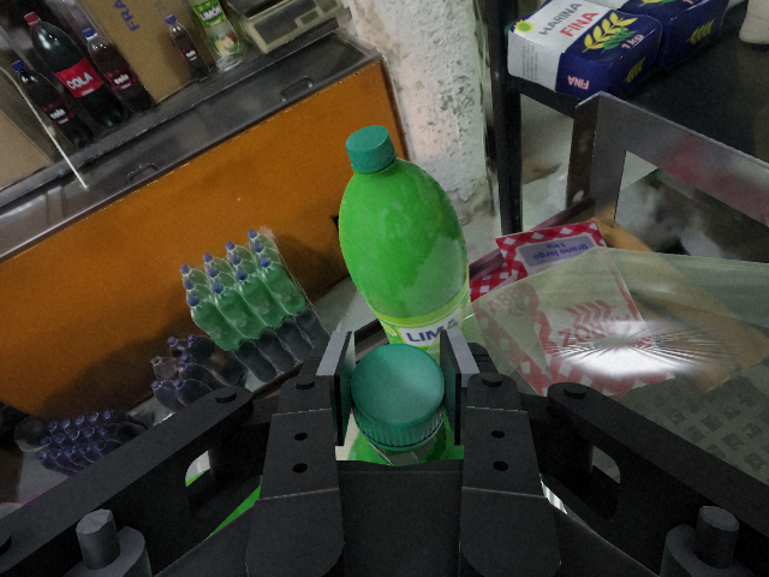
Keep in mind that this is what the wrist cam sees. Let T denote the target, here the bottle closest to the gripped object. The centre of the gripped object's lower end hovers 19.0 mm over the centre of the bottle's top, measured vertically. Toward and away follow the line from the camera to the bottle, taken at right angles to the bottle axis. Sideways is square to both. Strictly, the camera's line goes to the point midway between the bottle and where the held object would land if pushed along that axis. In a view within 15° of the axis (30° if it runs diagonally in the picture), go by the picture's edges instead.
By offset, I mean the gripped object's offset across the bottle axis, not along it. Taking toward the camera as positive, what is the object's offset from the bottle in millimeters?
4.4 mm
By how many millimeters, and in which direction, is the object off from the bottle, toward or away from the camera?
4.4 mm toward the camera
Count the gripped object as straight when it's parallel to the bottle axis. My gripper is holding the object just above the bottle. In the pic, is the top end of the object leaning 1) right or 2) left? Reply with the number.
1
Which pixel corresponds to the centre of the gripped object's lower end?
[398, 405]
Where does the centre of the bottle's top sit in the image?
[396, 422]
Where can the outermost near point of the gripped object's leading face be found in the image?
[422, 445]
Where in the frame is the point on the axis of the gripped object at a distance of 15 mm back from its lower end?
[397, 383]
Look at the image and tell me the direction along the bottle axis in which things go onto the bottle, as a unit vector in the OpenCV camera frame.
[0.27, 0.61, 0.75]
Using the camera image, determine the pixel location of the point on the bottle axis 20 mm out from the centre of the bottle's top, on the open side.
[382, 399]
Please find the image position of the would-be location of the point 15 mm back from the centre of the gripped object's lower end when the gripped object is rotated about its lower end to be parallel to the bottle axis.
[386, 385]
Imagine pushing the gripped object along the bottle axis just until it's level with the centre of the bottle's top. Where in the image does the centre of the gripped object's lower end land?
[410, 426]
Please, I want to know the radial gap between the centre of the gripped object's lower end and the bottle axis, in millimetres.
5.7 mm
